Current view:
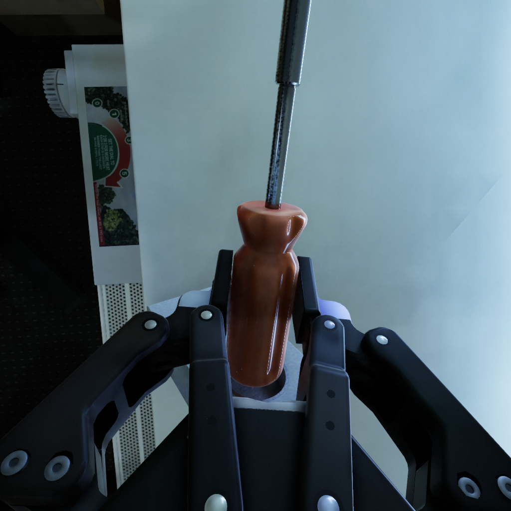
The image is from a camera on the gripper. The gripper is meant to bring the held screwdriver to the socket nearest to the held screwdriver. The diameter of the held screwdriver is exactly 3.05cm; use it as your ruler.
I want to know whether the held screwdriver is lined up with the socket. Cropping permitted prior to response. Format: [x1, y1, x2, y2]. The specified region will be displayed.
[120, 190, 390, 460]
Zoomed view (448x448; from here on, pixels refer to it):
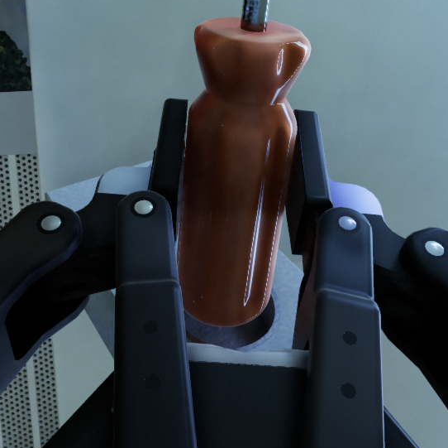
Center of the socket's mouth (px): (225, 303)
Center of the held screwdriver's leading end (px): (220, 297)
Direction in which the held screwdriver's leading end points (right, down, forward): [-0.10, 0.92, 0.38]
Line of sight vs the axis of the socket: 41 degrees
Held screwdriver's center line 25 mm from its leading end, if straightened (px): (229, 237)
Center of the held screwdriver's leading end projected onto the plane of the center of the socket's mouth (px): (219, 303)
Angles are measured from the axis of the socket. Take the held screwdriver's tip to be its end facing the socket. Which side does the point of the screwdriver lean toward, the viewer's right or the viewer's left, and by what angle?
The viewer's right, 2°
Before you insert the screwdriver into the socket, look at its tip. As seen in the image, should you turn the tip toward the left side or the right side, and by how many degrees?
The left side, 2 degrees
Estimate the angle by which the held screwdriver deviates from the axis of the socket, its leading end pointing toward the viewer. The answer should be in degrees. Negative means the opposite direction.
6
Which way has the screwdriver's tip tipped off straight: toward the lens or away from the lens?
Toward the lens, by 6°.
